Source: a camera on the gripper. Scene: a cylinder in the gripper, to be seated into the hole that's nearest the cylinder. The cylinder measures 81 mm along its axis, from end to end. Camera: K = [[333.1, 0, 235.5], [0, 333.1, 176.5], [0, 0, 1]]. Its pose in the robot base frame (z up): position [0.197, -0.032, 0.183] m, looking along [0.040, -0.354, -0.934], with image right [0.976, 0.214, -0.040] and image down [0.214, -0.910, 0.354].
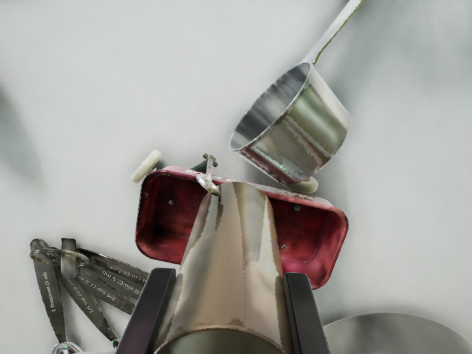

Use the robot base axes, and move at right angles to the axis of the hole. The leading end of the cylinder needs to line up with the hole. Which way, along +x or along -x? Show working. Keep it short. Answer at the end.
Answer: Move right ≈ 2.2 mm, along [0.99, 0.16, 0.00]
Move to the far side ≈ 14.2 mm, along [0.16, -0.99, 0.00]
x: 2.2 × 0.99 + 14.2 × 0.16 = 4.4 mm
Final answer: +x
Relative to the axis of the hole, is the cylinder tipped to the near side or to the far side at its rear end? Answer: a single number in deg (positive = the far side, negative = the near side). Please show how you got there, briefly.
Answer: If it were straight, the cylinder would be seen about 28° from end-on
It's seen about 27° from end-on
Its rear end leans 28 - 27 = 1° to the near side, so its leading end points to the far side
Final answer: -1
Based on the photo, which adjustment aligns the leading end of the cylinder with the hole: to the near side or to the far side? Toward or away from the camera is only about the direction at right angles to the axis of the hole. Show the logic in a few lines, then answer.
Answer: Leading end at (236, 215), hole at (239, 234)
Gap along the axis ≈ 8.1 mm
Pushed straight in, it lands at (236, 207)
Its miss has a component of 26.9 px to the near side
Scale that way ≈ 1.89 px/mm
Offset = 26.9 / 1.89 = 14.2 mm
Final answer: far side
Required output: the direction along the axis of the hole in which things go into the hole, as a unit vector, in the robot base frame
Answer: [0.00, 0.00, -1.00]
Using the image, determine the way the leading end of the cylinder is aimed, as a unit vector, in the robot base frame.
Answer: [0.00, -0.02, -1.00]
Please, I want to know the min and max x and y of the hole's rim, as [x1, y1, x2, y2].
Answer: [136, 170, 350, 291]
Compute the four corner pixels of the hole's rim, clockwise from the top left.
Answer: (147, 170), (350, 215), (321, 291), (136, 253)
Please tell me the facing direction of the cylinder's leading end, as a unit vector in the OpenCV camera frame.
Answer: [0.04, -0.34, 0.94]
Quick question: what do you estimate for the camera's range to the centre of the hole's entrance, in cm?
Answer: 16.1 cm
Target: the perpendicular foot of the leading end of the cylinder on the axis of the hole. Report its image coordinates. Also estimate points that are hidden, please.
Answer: (238, 244)
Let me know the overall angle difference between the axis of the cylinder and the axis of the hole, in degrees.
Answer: 1
